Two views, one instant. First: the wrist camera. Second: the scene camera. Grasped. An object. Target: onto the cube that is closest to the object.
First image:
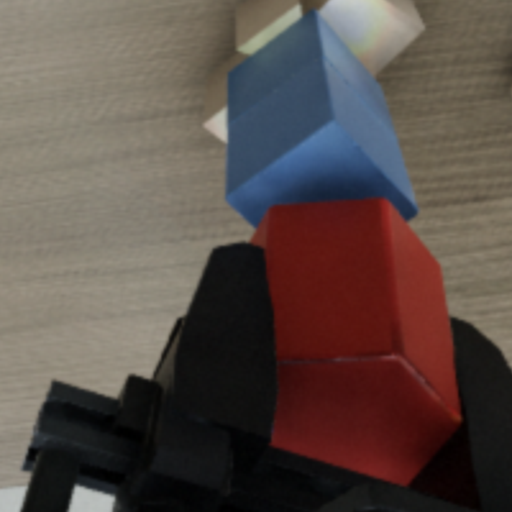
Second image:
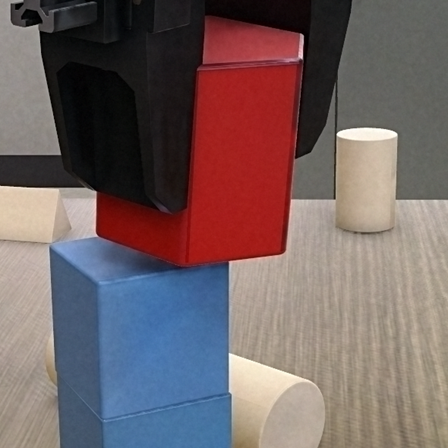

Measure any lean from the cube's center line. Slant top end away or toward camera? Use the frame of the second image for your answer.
away
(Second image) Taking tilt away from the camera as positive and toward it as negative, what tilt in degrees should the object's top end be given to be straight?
+6°
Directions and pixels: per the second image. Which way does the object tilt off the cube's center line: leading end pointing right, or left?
Left
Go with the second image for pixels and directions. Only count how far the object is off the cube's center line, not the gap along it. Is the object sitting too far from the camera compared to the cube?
No
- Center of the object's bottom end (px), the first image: (334, 271)
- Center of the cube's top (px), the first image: (323, 207)
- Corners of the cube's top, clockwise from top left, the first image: (221, 200), (334, 118), (422, 214), (313, 287)
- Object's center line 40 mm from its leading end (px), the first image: (337, 432)
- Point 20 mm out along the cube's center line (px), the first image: (332, 266)
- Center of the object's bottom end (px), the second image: (195, 225)
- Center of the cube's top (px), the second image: (136, 250)
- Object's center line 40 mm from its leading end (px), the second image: (205, 40)
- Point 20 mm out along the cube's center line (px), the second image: (133, 160)
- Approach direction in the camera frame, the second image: [0.03, 0.95, 0.30]
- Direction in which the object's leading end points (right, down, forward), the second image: [-0.04, 0.92, 0.40]
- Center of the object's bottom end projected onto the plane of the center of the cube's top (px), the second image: (195, 250)
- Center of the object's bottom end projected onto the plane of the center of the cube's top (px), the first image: (332, 255)
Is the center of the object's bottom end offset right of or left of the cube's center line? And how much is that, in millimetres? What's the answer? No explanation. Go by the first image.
Right, 0.4 mm
